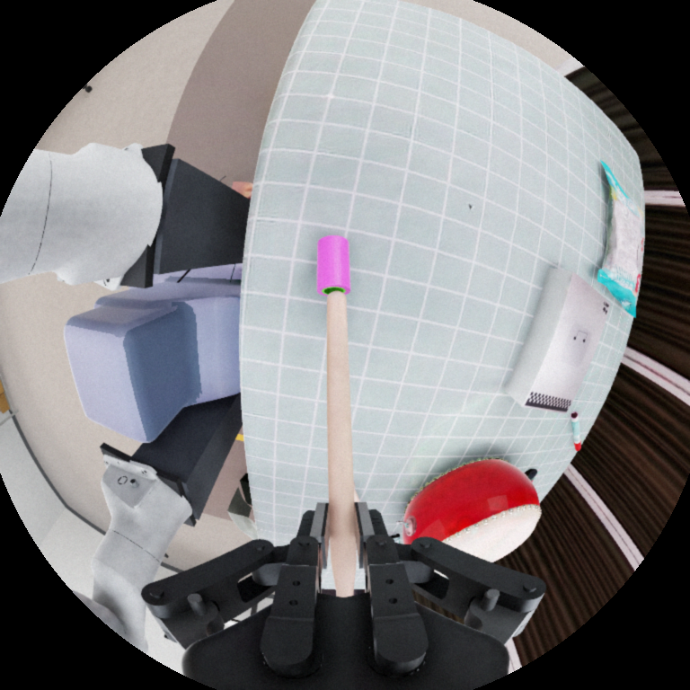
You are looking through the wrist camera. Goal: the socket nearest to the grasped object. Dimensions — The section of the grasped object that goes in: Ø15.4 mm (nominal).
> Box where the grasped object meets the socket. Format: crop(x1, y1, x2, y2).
crop(290, 280, 390, 380)
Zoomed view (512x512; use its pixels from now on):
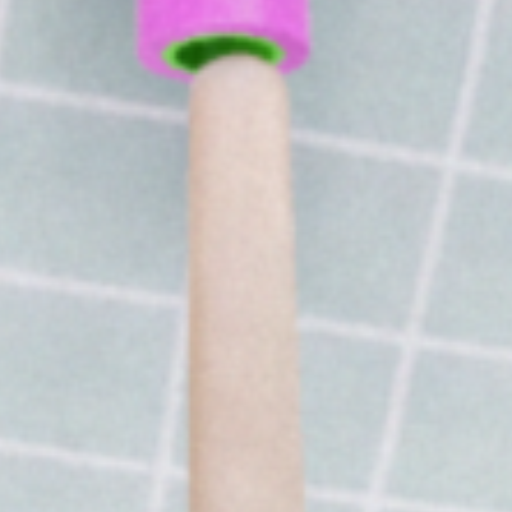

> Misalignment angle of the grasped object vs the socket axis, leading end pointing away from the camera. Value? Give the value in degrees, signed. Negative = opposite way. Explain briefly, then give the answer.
If it were straight, the grasped object would be seen about 70° from end-on
It's seen about 50° from end-on
Its back end leans 70 - 50 = 20° nearer to the camera, so its leading end points further from the camera
=> 20

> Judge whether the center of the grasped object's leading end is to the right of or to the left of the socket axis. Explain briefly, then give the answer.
Leading end at [238, 75], socket at [224, 55]
Gap along the axis ≈ 4.1 mm
Pushed straight in, it lands at [237, 51]
Its miss has a component of 13.7 px to the right
Scale that way ≈ 6.3 px/mm
Offset = 13.7 / 6.3 = 2.2 mm
=> Right

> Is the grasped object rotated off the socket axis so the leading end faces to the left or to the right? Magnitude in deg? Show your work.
Leading end at [238, 75]
50 mm back along its center line: [243, 357]
If it were straight, that would be at [245, 392]
The difference has a component of 1.2 px to the left
At about 6.99 px/mm, that's 1.2 / 6.99 = 0.2 mm
Its back end leans asin(0.2 / 50) = 0° that way
=> 0 degrees
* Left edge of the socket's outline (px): [173, 56]
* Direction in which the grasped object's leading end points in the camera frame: [-0.03, -0.88, 0.48]
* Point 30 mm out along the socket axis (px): [227, 238]
